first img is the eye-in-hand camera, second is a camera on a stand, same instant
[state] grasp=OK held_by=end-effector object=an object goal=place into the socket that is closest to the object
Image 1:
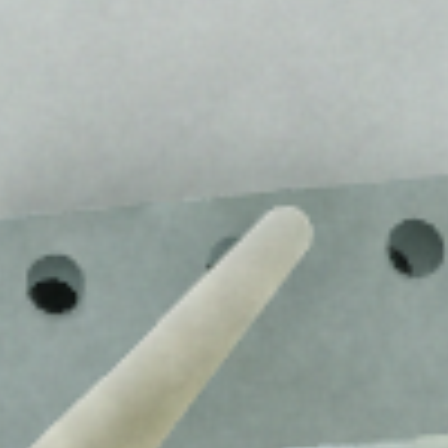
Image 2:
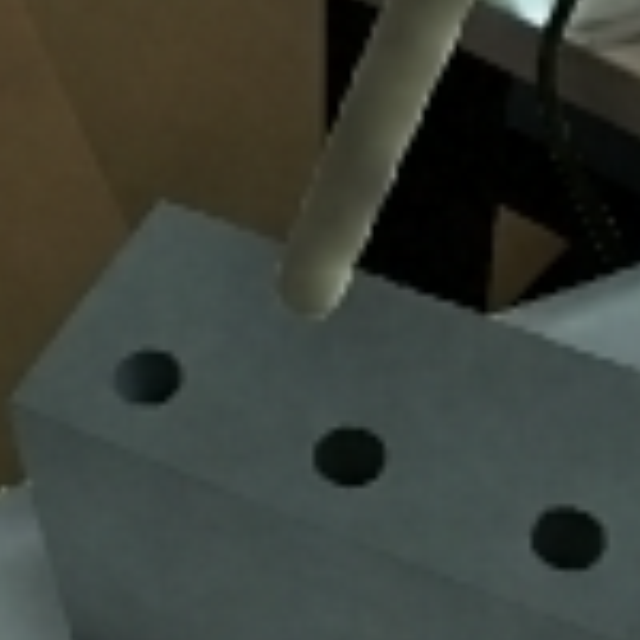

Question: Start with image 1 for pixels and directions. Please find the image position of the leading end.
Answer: (287, 231)
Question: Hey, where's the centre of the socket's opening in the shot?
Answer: (236, 265)
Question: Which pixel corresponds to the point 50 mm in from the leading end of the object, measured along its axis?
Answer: (231, 292)
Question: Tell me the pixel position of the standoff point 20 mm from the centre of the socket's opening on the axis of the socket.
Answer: (251, 244)
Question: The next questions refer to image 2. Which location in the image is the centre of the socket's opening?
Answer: (350, 456)
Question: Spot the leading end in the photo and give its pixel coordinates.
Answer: (301, 300)
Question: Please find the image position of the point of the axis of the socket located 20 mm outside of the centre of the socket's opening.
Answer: (351, 312)
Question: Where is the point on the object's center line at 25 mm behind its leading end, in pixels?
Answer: (402, 61)
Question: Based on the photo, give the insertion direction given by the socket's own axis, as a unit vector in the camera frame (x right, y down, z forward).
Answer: [-0.18, 0.63, 0.76]
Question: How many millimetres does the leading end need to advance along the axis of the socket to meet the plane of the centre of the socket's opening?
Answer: 20.3 mm
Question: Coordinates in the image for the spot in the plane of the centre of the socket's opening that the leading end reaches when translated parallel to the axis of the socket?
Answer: (305, 448)
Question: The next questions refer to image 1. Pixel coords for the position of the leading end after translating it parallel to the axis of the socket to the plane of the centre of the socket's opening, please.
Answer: (269, 254)
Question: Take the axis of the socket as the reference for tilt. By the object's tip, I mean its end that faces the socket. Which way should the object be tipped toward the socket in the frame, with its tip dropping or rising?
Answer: dropping
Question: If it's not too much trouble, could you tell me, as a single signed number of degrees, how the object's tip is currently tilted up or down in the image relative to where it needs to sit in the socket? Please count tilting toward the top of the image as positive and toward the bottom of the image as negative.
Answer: +13°
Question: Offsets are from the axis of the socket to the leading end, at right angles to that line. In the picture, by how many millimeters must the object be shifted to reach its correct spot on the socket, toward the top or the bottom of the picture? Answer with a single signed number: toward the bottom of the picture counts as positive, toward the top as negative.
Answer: +1.4 mm
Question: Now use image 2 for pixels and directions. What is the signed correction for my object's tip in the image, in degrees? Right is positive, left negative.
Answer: 17°
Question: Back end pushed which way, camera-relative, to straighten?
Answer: Toward the camera.
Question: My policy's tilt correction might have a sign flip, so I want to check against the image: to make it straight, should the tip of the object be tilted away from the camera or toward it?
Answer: The tip should be tilted away from the camera.
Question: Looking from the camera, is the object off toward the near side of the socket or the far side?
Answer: Far side
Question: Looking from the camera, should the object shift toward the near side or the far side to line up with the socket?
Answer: Near side
